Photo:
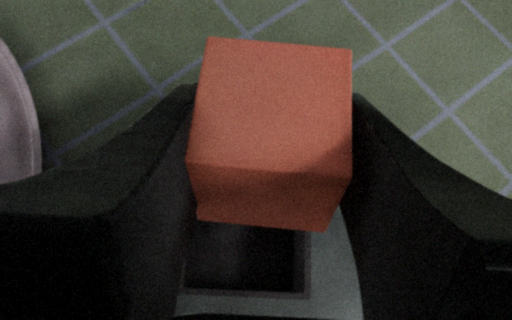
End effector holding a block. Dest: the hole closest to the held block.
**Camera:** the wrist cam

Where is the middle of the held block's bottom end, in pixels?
[266, 170]
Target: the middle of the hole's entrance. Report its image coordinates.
[244, 227]
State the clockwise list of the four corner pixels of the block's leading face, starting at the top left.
[214, 114], [328, 125], [325, 233], [197, 220]
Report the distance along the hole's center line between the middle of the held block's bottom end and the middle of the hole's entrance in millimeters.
Unclear when looking along the axis: roughly 0 to 15 mm. A side view would settle it.
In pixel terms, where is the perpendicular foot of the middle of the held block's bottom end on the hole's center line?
[246, 222]
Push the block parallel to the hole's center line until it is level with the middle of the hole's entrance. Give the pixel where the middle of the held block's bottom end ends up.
[264, 178]
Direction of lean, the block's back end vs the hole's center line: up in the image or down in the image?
up
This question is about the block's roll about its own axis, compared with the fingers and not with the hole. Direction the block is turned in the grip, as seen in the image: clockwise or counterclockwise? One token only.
clockwise
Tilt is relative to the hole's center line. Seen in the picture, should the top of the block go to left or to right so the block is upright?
right
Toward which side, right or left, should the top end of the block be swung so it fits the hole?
right
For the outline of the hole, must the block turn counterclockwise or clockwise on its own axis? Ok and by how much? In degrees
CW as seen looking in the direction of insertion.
counterclockwise, 4°
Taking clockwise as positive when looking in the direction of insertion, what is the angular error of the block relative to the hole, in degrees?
4°
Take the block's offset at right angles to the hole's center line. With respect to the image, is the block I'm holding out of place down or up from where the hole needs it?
up
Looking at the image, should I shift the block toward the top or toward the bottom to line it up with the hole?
Shift it toward the bottom of the image.
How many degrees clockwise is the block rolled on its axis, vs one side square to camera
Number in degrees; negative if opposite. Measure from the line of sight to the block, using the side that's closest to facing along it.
-1
